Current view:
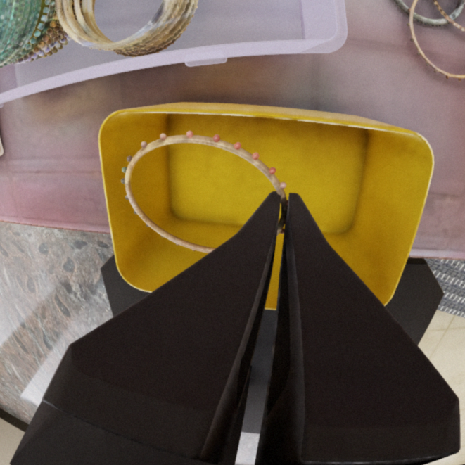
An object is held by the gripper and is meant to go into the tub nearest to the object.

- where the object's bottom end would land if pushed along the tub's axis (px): [210, 189]
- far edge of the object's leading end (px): [195, 247]
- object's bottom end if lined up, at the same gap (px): [258, 241]
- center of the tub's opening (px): [260, 225]

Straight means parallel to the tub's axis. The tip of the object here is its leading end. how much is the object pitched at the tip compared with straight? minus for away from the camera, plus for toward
+24°

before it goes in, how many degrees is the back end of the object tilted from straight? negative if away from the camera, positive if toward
-24°
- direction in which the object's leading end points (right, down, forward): [0.25, -0.72, 0.64]
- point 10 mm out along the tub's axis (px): [258, 239]

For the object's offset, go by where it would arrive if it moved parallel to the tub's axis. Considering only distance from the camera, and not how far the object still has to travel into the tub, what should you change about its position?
Move it farther from the camera

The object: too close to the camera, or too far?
Too close
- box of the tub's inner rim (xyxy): [99, 113, 436, 314]
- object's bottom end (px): [203, 202]
